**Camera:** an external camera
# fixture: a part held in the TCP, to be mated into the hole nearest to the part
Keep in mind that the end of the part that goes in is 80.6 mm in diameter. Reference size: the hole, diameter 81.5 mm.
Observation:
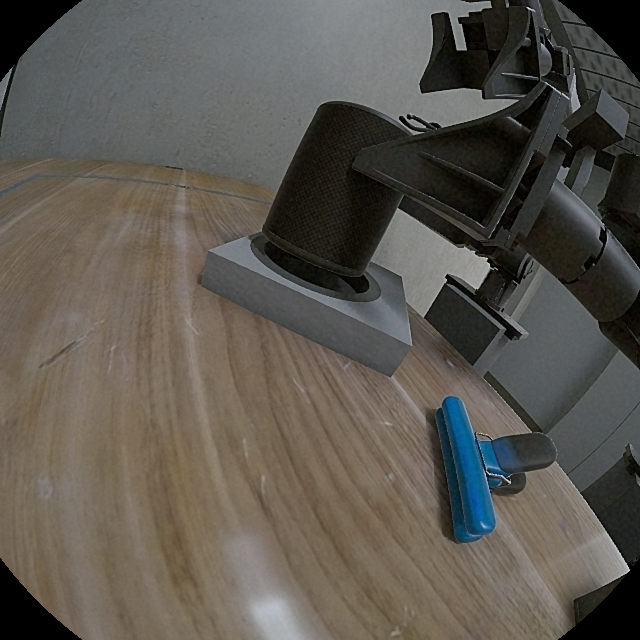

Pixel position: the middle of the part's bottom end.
(312, 252)
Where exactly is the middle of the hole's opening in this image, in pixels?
(318, 263)
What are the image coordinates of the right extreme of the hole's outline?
(369, 284)
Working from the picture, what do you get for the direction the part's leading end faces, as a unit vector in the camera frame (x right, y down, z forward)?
[-0.41, 0.83, 0.38]
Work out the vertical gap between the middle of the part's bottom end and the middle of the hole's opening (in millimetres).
4.8 mm
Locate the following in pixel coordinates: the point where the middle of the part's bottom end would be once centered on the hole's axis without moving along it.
(320, 257)
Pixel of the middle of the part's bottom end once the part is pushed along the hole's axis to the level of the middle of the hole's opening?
(310, 258)
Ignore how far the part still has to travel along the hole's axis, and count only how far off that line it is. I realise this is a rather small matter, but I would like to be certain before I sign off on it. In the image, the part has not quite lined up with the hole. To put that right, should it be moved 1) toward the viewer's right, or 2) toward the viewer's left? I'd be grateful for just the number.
1
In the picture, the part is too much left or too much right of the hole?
Too much left
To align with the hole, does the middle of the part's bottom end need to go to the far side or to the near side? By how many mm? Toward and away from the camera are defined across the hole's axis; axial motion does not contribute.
Hard to tell from this view: probably between 8.0 mm to the near side and 3.0 mm to the far side. A closer look or another angle would help.
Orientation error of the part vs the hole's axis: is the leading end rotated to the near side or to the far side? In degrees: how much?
Near side, 6 degrees
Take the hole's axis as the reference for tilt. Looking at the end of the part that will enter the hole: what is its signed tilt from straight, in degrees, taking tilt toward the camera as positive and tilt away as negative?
6°
